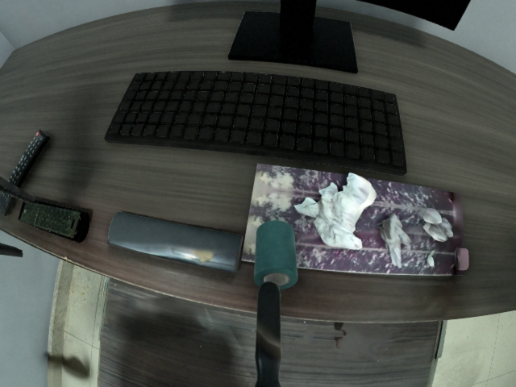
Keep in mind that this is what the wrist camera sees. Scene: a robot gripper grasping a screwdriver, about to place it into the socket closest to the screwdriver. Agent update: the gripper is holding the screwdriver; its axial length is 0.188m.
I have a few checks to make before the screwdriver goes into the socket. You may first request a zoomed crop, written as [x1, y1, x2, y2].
[200, 250, 320, 370]
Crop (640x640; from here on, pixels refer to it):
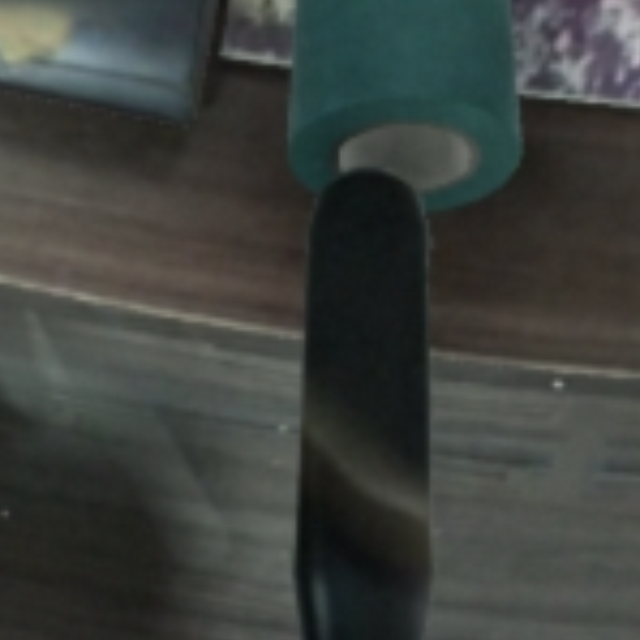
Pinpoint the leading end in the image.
(368, 175)
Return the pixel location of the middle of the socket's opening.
(404, 159)
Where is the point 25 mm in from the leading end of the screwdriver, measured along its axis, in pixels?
(366, 321)
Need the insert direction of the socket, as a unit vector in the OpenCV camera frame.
[0.03, -0.64, 0.77]
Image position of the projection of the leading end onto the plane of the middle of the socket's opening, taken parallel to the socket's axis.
(368, 158)
